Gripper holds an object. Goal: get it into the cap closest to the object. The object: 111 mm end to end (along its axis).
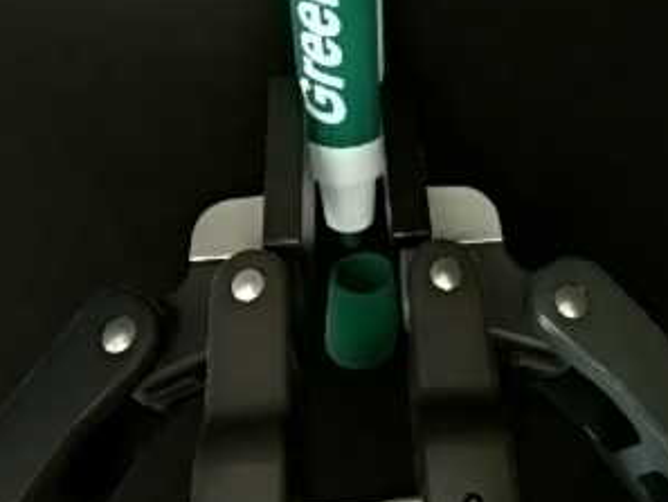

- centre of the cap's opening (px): (363, 273)
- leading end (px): (351, 243)
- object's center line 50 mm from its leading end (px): (338, 41)
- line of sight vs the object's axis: 51.1 deg
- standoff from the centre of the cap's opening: 10.9 mm
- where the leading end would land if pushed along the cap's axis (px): (353, 279)
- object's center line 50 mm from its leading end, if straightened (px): (343, 41)

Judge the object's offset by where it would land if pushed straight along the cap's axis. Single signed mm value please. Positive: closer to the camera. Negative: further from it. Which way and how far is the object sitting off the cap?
2.1

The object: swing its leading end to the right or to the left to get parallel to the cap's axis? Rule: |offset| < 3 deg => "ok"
ok
